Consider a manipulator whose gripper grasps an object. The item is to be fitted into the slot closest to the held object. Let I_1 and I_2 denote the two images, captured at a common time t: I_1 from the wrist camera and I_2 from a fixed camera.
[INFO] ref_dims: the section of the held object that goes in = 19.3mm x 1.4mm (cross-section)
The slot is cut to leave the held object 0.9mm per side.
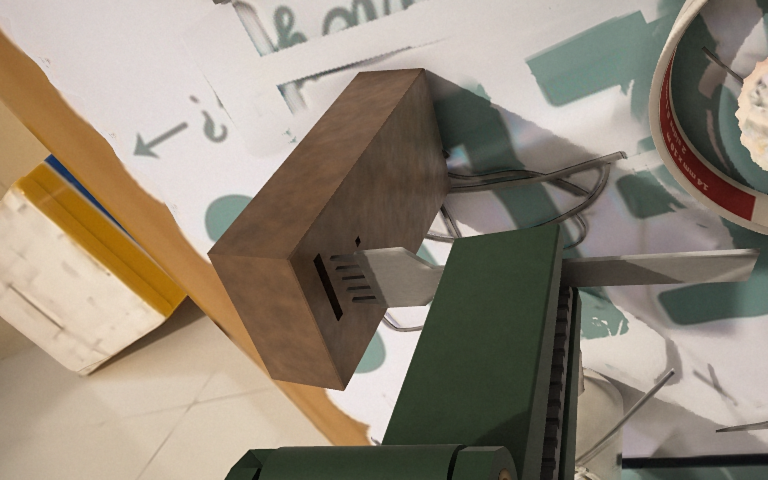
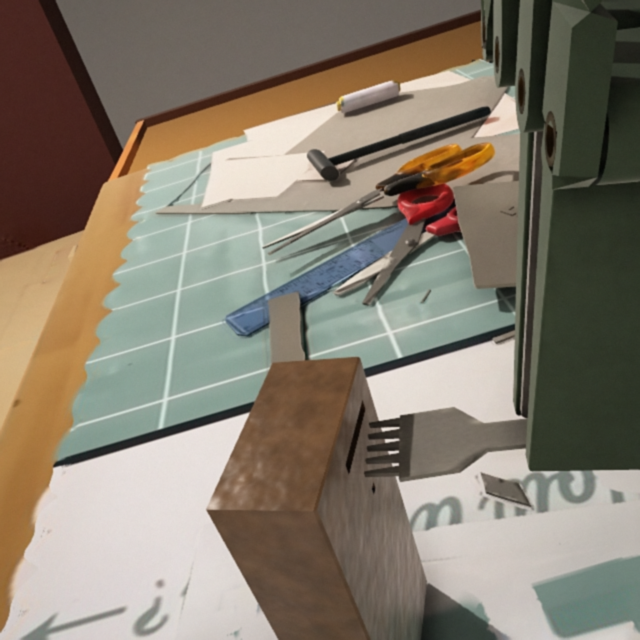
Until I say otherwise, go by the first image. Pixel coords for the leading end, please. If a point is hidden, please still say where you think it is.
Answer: (341, 279)

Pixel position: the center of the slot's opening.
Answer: (328, 288)

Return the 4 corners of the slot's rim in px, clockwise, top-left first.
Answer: (318, 252), (343, 313), (338, 322), (313, 260)

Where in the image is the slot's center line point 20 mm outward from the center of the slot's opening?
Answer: (400, 295)

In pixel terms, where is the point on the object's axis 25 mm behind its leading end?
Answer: (428, 276)

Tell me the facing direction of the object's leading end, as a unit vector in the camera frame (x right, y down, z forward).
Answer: [-0.86, 0.06, 0.51]

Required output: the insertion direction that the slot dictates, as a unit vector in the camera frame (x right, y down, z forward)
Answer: [-0.90, -0.05, 0.44]

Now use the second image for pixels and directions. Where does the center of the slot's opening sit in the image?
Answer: (356, 435)

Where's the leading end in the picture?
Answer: (365, 449)

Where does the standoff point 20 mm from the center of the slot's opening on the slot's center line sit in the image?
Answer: (442, 433)

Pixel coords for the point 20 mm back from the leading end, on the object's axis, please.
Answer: (452, 439)

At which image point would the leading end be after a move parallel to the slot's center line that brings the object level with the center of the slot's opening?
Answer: (359, 449)

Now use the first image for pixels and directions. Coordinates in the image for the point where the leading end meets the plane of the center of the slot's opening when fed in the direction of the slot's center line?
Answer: (336, 279)

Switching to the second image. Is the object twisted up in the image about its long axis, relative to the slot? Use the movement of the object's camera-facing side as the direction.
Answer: no

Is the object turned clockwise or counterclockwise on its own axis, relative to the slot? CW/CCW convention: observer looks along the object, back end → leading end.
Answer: counterclockwise

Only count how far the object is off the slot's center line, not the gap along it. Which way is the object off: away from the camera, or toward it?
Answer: away

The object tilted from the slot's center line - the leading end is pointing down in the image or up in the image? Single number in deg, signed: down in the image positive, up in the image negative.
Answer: 4.8

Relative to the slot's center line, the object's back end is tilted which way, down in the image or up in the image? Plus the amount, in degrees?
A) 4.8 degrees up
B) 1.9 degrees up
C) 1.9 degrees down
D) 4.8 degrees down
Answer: A

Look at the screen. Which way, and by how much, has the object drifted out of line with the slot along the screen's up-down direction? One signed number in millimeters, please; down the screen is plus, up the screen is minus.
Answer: +3 mm

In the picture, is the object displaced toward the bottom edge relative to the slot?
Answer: Yes

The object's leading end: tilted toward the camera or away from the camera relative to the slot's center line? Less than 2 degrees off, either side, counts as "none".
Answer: toward

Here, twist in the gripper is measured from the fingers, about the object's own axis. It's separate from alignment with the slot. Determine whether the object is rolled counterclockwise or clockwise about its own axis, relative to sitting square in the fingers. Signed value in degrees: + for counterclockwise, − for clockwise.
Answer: 2.8

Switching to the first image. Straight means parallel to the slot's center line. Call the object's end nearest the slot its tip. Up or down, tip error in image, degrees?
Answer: Down 5.8°

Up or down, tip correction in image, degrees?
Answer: Up 5.8°
